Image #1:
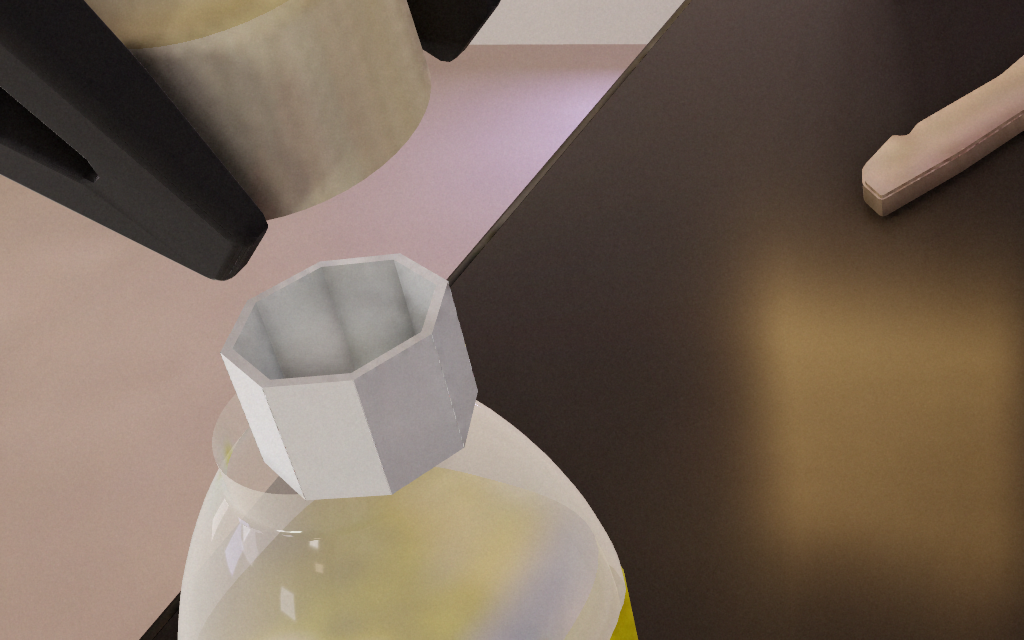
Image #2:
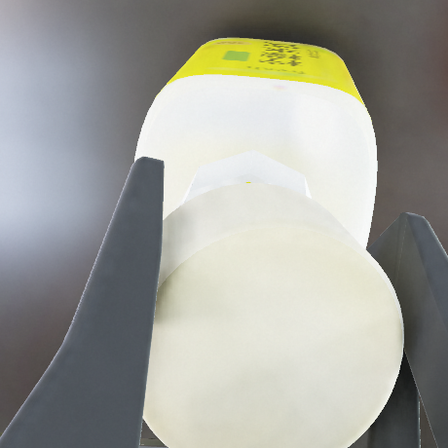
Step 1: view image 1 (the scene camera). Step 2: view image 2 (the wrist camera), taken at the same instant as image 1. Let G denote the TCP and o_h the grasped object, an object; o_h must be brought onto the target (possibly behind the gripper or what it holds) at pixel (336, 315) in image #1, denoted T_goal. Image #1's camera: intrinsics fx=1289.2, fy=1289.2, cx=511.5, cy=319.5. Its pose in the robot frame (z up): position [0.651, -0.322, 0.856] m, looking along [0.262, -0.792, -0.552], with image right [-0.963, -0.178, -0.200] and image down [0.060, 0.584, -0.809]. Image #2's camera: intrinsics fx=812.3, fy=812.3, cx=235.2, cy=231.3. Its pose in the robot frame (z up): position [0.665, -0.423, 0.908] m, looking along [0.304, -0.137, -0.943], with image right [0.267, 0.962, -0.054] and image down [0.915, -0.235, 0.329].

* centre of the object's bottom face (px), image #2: [246, 298]
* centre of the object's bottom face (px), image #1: [280, 117]
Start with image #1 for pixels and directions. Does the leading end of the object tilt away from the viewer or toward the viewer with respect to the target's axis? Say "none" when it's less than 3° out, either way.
away
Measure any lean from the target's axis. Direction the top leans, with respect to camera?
Toward the camera.
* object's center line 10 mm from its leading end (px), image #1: [245, 39]
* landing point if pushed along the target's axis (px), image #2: [253, 233]
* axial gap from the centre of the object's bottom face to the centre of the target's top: 27.9 mm
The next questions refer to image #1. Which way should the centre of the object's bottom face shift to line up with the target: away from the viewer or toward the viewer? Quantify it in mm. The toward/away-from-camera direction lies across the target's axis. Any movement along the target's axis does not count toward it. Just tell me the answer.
3.5 mm away
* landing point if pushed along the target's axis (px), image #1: [350, 327]
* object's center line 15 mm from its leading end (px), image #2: [264, 340]
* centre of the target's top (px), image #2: [242, 250]
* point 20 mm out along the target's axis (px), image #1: [287, 171]
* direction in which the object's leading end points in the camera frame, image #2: [-0.13, -0.27, 0.95]
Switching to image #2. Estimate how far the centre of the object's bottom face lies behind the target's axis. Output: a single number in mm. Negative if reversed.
-3.4
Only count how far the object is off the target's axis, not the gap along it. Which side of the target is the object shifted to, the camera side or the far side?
The camera side, 3.4 mm.
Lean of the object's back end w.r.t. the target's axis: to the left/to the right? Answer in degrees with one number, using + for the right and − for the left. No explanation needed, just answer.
10
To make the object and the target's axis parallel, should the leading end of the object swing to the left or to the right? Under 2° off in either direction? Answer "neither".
right
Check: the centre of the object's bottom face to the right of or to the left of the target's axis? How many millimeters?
1.5 mm right
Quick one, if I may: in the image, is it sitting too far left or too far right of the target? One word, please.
right
